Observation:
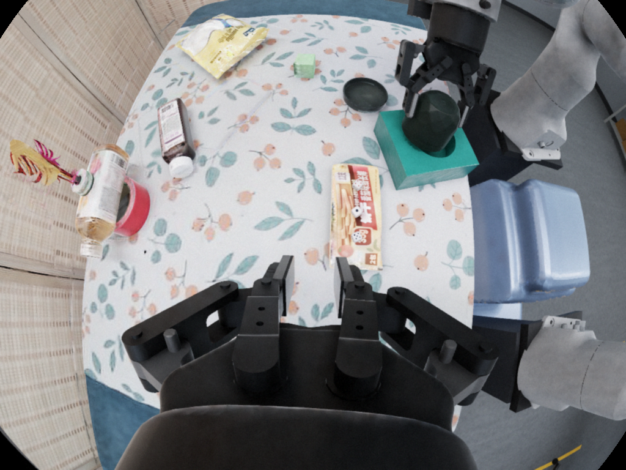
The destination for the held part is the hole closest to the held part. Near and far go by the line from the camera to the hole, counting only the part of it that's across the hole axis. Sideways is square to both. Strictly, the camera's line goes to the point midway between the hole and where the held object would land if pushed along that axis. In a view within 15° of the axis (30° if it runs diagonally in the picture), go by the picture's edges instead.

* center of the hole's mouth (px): (433, 135)
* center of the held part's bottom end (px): (424, 131)
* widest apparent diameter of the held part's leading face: 50 px
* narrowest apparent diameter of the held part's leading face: 32 px
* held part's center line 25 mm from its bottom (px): (431, 121)
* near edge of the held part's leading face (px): (415, 145)
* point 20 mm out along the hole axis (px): (438, 128)
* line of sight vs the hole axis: 43°
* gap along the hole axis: 4.9 mm
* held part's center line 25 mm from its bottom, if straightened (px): (430, 122)
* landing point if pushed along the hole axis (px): (423, 133)
